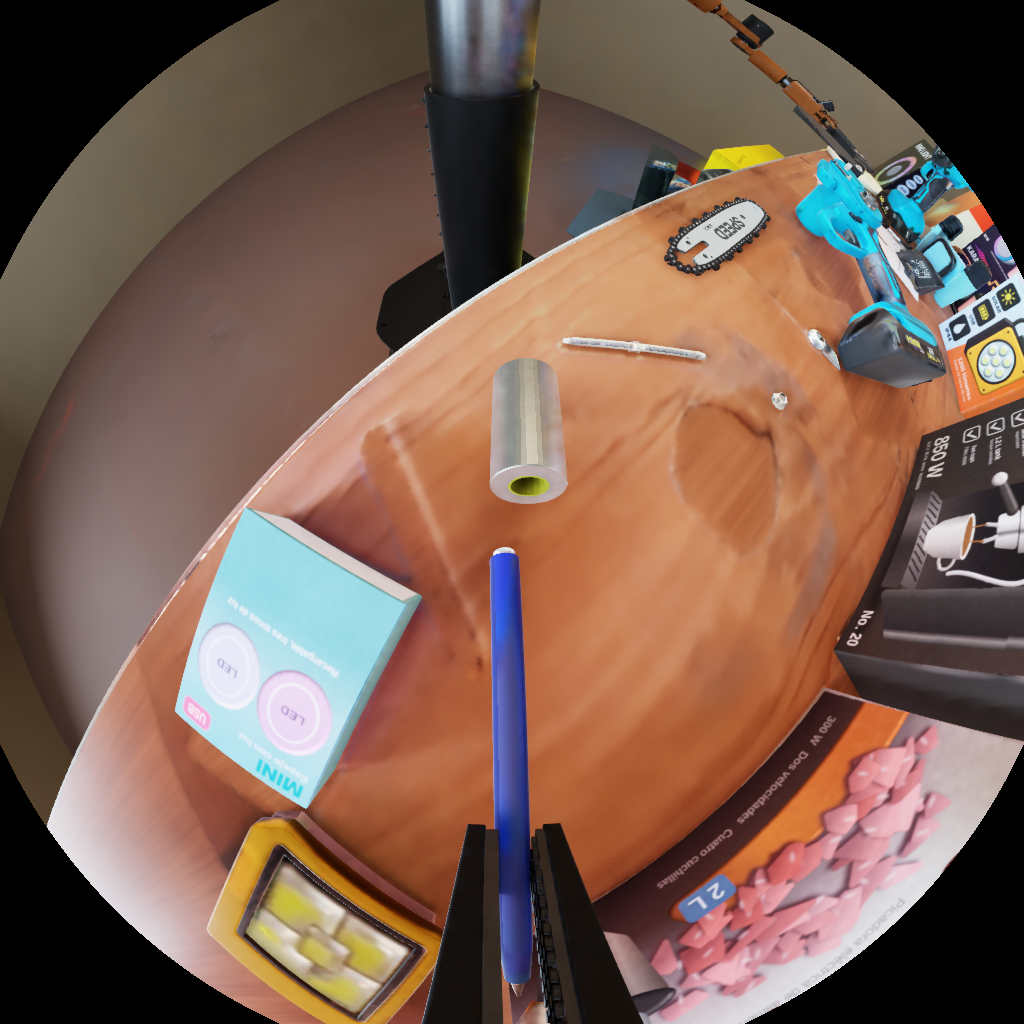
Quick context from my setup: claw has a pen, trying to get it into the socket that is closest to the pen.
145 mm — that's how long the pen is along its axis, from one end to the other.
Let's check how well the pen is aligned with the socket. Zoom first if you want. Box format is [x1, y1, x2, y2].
[400, 380, 670, 650]
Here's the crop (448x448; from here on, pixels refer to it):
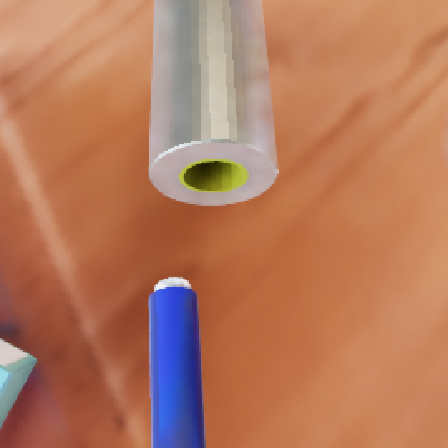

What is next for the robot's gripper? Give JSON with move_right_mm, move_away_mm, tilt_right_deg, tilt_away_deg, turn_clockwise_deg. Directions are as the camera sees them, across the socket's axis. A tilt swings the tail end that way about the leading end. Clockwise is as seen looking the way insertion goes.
{"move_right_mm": 8.5, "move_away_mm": 4.0, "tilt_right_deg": -2, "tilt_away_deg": 7, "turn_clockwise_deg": 0}
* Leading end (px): [173, 285]
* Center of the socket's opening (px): [213, 176]
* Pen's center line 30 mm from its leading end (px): [177, 437]
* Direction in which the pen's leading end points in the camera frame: [-0.03, -0.84, 0.55]
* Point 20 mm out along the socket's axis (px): [215, 262]
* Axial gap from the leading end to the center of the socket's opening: 26 mm
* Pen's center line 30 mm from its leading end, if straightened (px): [172, 441]
